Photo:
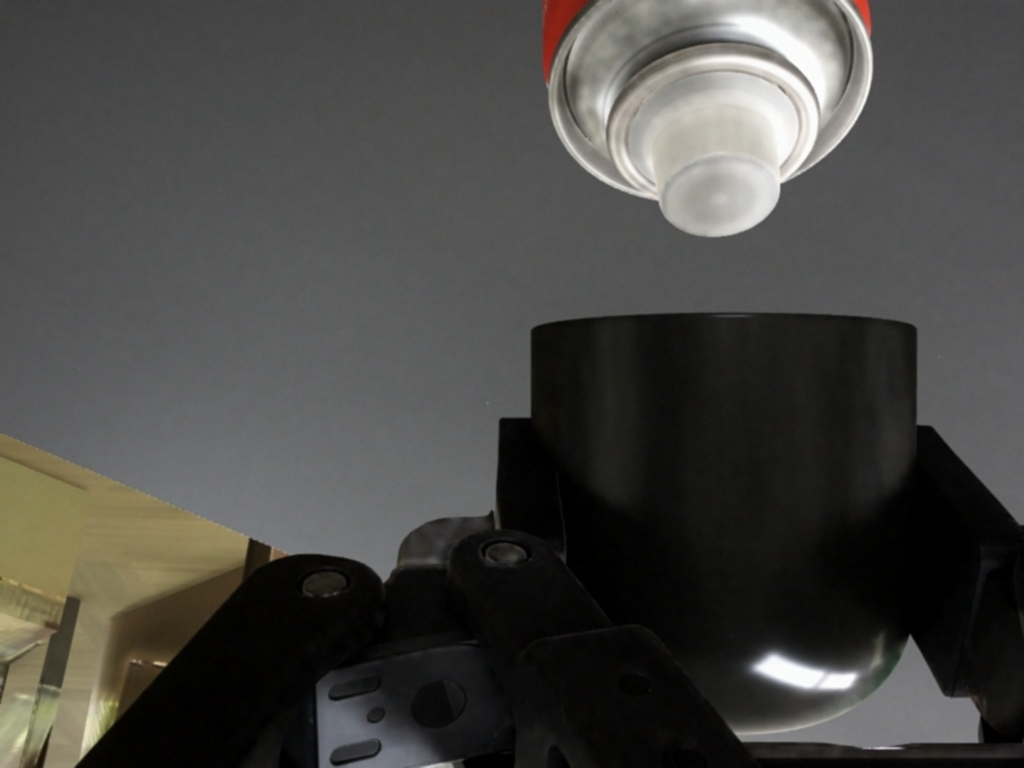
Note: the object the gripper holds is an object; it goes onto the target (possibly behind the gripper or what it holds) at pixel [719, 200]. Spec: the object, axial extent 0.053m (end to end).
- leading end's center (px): (718, 331)
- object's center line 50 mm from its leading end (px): (717, 695)
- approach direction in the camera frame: [0.02, -0.83, 0.56]
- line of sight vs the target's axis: 48 degrees
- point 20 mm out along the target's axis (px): (731, 309)
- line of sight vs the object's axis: 85 degrees
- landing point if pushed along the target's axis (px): (706, 213)

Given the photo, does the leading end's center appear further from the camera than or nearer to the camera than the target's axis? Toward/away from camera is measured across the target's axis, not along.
further

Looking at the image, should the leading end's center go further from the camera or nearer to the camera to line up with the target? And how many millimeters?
nearer, 2.5 mm

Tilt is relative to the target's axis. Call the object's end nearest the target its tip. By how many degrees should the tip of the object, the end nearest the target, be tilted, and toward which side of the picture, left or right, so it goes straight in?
6° to the left

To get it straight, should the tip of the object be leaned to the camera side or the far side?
Lean it 31° to the far side.
